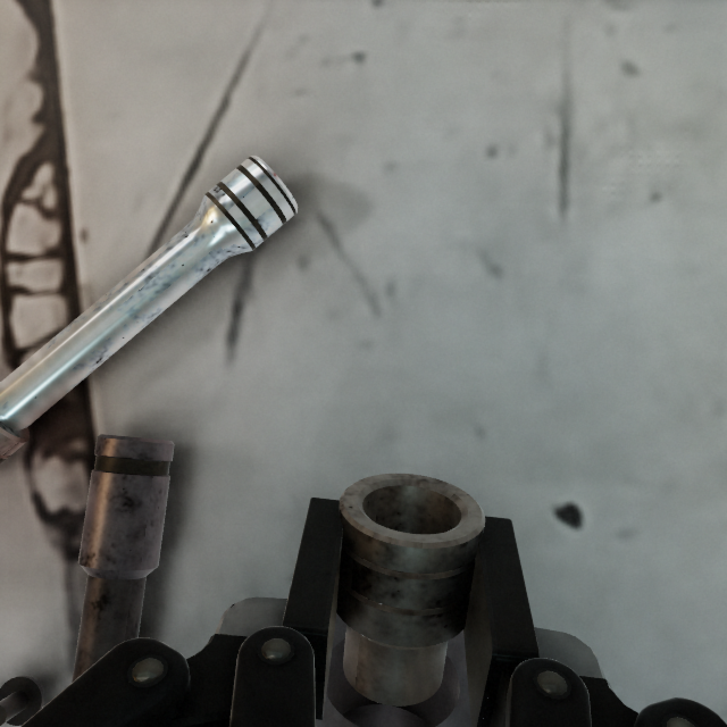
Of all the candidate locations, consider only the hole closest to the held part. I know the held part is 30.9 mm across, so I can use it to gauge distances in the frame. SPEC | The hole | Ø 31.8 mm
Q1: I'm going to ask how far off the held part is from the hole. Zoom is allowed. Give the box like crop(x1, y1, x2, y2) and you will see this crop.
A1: crop(190, 347, 570, 727)
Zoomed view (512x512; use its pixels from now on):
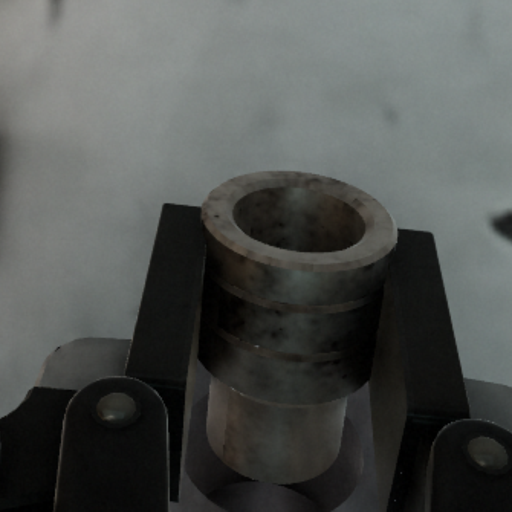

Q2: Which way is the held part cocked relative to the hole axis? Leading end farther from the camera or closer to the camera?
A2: Closer

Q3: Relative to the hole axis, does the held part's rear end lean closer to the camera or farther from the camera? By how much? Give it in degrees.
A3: 3° farther

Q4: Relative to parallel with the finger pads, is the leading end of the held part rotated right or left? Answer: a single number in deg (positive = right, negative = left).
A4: 0

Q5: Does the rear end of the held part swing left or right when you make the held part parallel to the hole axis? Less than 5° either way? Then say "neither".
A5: neither

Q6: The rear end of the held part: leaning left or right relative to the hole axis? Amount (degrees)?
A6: 1° right

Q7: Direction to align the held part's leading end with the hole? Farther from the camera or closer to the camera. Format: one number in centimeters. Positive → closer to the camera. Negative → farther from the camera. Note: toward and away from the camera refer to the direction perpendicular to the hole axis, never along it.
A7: 0.0
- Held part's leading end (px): [272, 434]
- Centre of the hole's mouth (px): [271, 444]
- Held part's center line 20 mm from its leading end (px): [284, 334]
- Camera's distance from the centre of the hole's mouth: 17.2 cm
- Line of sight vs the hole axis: 46°
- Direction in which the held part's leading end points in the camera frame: [-0.09, 0.95, 0.29]
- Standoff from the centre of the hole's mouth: 0.3 cm
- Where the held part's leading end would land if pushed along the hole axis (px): [271, 446]
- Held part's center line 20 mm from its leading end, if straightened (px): [282, 338]
